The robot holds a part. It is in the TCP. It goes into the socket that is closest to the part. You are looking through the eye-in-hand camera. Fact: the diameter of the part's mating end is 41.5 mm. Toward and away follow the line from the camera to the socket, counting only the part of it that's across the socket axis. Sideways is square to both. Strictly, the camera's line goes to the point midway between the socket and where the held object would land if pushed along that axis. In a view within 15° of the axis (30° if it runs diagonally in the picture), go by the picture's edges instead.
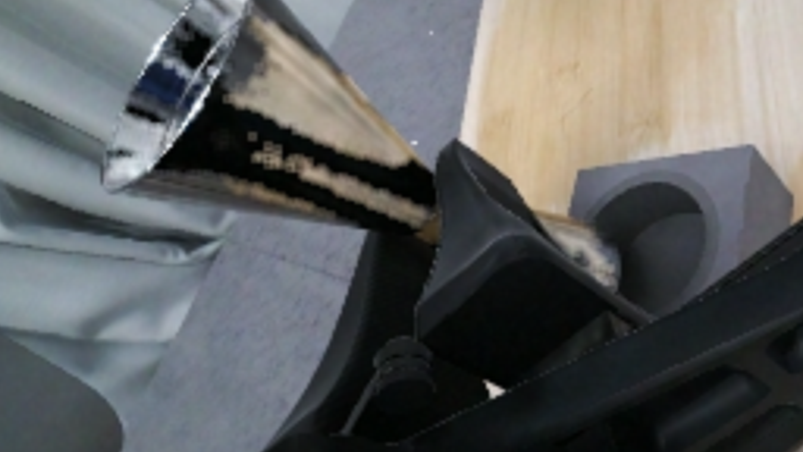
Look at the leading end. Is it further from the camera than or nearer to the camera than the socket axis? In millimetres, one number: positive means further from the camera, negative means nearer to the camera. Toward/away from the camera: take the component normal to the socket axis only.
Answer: 11
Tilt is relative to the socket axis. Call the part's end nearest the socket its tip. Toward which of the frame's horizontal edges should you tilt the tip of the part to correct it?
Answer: Toward the bottom edge
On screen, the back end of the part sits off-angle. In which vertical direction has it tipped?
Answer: Down
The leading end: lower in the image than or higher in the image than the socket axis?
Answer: Lower
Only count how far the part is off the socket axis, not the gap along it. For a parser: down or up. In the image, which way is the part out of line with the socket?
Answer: down
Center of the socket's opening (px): (637, 247)
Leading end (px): (561, 282)
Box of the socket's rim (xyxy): [577, 182, 705, 318]
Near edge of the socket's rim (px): (691, 280)
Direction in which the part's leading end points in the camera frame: [0.61, 0.39, 0.69]
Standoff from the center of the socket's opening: 7 mm
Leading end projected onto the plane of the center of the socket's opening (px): (574, 290)
